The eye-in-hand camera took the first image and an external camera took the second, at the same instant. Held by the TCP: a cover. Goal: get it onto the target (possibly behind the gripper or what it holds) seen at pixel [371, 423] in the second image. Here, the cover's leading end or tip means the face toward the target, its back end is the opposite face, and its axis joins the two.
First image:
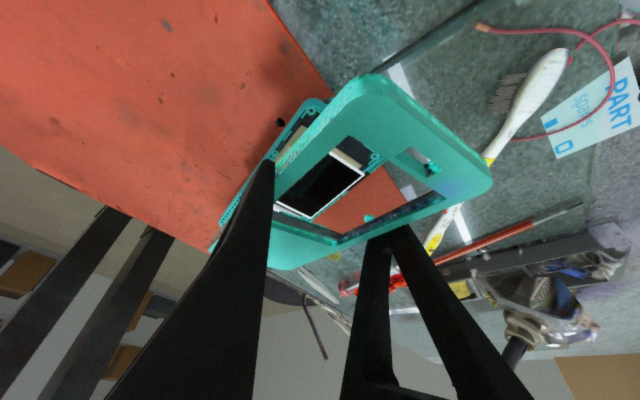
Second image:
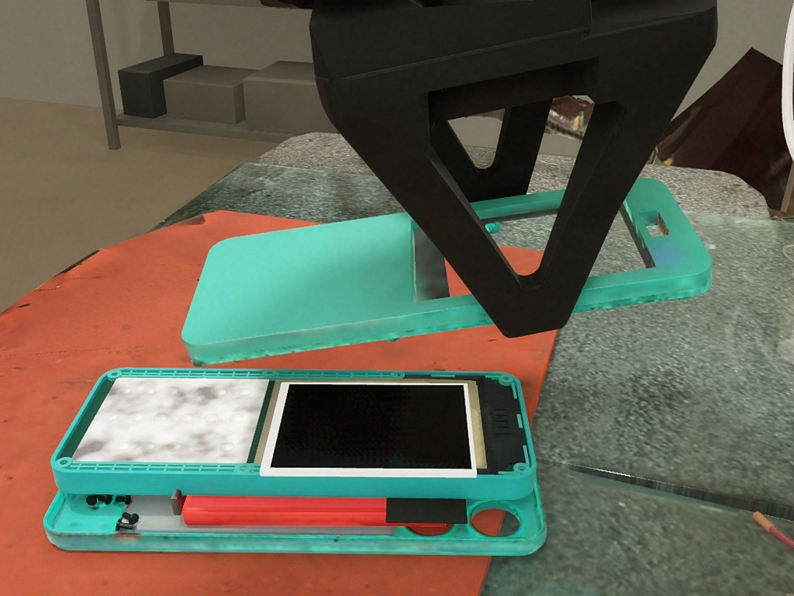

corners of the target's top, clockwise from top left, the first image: [306, 136], [365, 175], [310, 220], [257, 194]
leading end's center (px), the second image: [433, 282]
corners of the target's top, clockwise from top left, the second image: [280, 380], [468, 382], [478, 473], [257, 470]
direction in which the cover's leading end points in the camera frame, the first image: [0.06, -0.85, 0.52]
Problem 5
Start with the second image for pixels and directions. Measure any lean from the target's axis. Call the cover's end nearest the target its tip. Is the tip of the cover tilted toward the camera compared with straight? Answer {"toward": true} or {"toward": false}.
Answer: {"toward": false}
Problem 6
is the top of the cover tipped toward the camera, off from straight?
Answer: yes
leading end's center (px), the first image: [302, 213]
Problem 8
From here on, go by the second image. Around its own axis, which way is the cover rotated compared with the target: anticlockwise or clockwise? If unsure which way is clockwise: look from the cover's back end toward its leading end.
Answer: anticlockwise
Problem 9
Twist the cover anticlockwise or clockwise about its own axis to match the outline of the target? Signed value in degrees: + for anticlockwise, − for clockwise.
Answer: -2
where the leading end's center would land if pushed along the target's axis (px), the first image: [309, 159]
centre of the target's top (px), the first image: [308, 185]
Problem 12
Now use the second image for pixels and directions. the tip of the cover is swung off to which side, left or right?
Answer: right
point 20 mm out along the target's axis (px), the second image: [370, 359]
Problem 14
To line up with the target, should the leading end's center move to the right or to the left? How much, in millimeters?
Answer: left, 16.1 mm
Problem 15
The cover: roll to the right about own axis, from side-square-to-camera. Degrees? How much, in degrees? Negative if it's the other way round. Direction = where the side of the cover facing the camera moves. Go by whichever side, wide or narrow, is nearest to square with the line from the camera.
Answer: -2
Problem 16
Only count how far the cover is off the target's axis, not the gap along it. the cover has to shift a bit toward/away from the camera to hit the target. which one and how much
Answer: toward, 10.6 mm
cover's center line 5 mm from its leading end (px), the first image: [301, 223]
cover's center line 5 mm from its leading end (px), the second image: [430, 266]
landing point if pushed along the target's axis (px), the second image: [430, 400]
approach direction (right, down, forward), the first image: [0.05, -0.74, 0.67]
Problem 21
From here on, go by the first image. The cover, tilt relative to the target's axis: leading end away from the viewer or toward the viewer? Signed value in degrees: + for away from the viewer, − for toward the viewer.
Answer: -11
